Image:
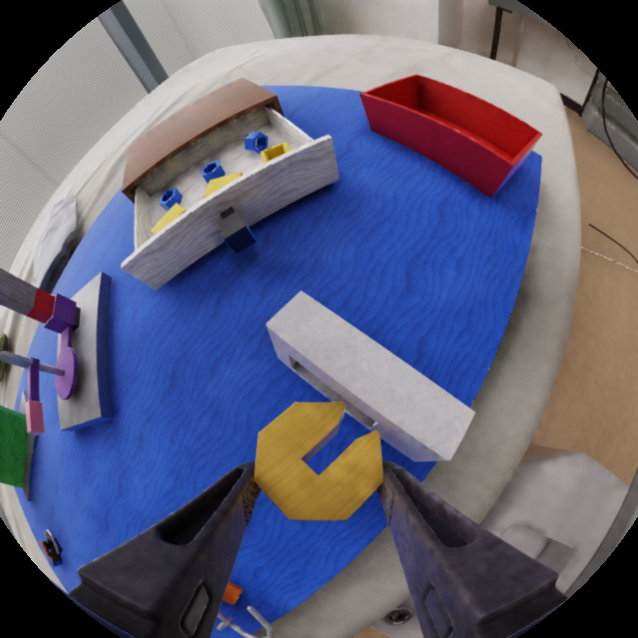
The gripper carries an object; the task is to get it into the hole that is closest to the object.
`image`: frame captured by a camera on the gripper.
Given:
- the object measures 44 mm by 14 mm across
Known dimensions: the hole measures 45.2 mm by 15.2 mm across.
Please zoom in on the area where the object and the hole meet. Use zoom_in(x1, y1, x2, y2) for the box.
zoom_in(190, 230, 490, 530)
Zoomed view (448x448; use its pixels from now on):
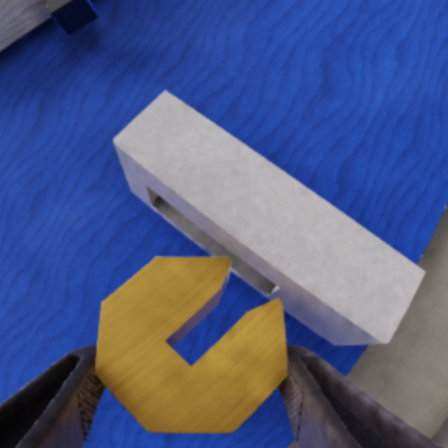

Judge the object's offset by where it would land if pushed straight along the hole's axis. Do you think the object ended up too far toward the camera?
Yes

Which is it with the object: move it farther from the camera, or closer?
Move it farther from the camera, 3.8 mm.

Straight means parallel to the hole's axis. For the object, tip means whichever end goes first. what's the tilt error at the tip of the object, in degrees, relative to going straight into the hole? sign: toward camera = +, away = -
-6°

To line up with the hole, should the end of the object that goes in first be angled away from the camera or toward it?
toward
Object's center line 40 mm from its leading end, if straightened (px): (152, 403)
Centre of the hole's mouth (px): (209, 243)

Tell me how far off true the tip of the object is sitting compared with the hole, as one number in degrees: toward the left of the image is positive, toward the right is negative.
-6°

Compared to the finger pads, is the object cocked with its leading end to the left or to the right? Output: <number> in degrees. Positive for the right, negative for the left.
45

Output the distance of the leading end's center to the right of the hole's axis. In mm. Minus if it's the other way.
16.7

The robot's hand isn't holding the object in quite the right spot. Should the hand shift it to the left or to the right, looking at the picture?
It should shift it to the left.
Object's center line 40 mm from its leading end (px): (138, 393)

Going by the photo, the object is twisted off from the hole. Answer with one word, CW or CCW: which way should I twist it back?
CW

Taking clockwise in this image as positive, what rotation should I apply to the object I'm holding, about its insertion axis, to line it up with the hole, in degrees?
+8°
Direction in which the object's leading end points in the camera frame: [0.71, -0.54, 0.46]
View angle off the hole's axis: 77 deg
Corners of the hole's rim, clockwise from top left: (145, 185), (280, 288), (268, 295), (151, 204)
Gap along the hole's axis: 3.3 mm
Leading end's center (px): (251, 287)
